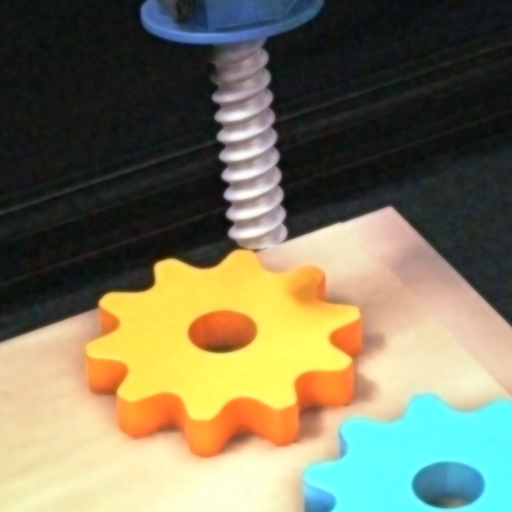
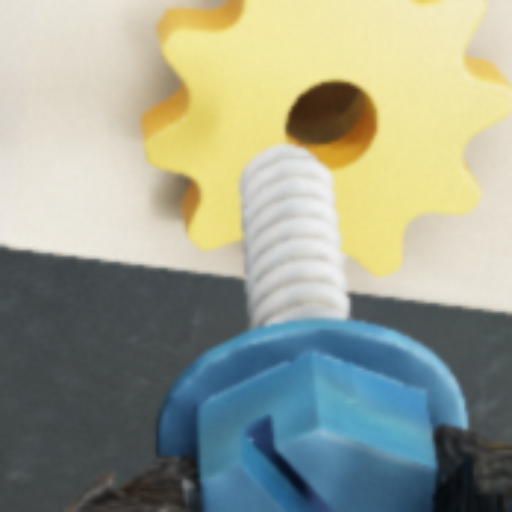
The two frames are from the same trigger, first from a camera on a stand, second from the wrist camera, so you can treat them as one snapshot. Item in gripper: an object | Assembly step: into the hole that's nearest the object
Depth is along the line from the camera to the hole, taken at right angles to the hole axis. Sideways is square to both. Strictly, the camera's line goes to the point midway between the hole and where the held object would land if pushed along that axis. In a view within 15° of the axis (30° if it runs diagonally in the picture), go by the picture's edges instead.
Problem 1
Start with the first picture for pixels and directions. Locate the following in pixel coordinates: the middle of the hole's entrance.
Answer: (222, 330)

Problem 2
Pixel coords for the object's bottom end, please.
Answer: (260, 237)

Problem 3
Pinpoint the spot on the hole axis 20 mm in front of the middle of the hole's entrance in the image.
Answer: (217, 247)

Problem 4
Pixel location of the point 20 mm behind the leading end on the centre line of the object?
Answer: (249, 141)

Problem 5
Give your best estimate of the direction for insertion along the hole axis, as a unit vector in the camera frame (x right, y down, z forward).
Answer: [0.05, 0.79, 0.62]

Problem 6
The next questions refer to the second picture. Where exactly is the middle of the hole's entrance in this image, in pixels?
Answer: (331, 126)

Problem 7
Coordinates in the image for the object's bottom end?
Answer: (280, 178)

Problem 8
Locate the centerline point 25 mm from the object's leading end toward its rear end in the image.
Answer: (292, 303)

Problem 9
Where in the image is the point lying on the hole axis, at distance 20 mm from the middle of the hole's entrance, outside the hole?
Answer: (359, 186)

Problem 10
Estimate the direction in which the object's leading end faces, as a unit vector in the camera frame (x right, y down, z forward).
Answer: [-0.03, -0.76, 0.65]

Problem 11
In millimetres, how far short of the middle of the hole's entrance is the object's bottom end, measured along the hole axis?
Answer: 17.4 mm

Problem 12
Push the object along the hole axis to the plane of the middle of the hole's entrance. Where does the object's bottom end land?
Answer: (261, 127)

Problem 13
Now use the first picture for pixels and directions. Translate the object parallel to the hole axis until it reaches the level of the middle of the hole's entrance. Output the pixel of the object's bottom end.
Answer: (264, 309)

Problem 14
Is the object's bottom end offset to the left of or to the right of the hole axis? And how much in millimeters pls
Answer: 8.3 mm right

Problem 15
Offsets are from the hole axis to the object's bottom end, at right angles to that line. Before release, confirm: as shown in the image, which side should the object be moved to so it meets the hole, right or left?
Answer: Left

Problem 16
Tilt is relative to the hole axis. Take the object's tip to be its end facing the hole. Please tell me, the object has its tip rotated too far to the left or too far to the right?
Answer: Too far to the right.

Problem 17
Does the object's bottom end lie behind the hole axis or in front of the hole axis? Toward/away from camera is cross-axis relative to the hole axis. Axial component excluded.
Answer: Behind

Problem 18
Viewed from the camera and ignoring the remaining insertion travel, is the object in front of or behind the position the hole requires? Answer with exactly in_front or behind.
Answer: behind

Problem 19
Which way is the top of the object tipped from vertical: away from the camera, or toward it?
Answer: away

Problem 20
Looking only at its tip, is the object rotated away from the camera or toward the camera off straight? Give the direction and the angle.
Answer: Toward the camera, 12°

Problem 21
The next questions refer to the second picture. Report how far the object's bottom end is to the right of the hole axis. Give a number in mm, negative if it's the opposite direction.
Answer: -9.2
